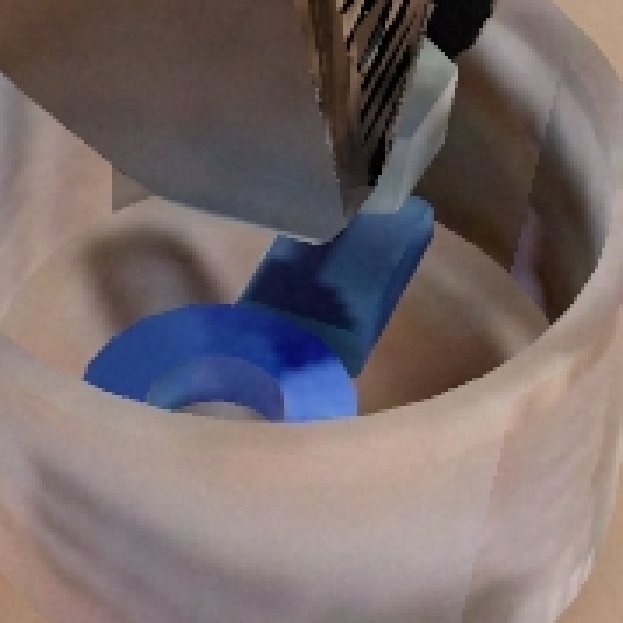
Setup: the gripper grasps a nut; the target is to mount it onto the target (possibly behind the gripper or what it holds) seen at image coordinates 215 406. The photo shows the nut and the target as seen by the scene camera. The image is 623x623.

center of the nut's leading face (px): [320, 137]
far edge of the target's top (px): [219, 303]
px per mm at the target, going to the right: 17.8
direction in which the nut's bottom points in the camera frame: [-0.06, 0.78, 0.62]
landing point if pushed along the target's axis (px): [312, 393]
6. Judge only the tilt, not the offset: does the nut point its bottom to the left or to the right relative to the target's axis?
left
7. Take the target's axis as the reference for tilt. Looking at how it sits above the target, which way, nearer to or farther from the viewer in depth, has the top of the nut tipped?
Away from the viewer
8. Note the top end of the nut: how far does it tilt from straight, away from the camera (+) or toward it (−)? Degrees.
3°
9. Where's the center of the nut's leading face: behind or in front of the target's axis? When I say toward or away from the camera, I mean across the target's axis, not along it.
behind
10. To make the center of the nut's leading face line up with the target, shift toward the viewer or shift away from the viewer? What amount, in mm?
toward, 1.2 mm
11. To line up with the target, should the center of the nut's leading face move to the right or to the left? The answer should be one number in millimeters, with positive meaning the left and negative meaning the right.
+5.4
